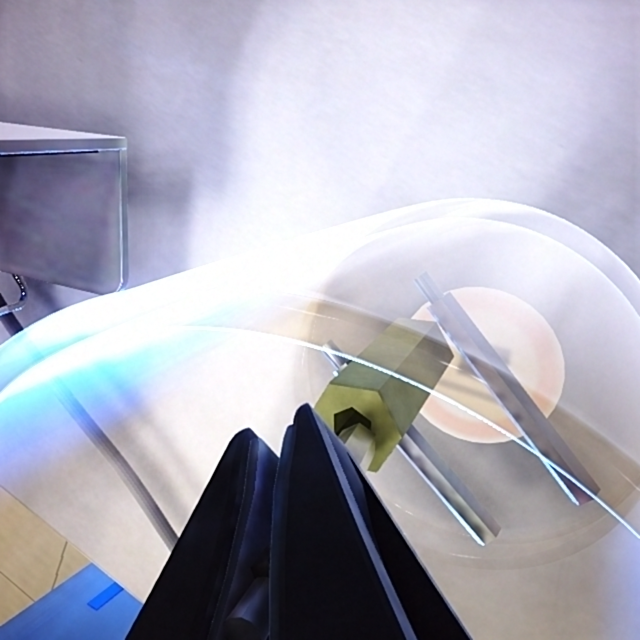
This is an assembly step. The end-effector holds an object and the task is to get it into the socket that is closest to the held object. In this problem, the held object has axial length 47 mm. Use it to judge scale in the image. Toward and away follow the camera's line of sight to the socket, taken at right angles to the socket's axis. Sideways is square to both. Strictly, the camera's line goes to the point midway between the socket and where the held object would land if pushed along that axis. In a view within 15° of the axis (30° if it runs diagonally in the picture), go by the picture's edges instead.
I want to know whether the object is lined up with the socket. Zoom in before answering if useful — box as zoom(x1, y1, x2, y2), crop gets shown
zoom(270, 380, 390, 500)
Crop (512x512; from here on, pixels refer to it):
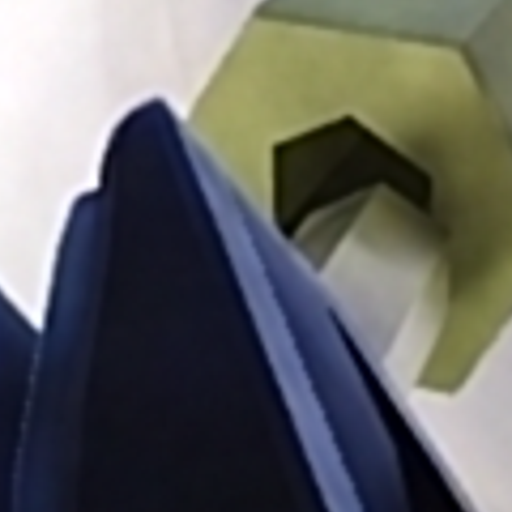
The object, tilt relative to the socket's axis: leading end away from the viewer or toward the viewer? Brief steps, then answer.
Leading end at [378, 263]
10 mm back along its center line: [321, 358]
If it were straight, that would be at [264, 411]
The difference has a component of 70.2 px toward the viewer
At about 27.03 px/mm, that's 70.2 / 27.03 = 2.6 mm
Its rear end leans asin(2.6 / 10) = 15° that way, so its leading end points away from the viewer
Final answer: Away
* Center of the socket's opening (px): [351, 207]
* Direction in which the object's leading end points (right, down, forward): [0.23, -0.09, 0.97]
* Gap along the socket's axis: 1.2 mm
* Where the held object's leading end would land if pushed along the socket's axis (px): [391, 247]
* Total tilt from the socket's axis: 15°
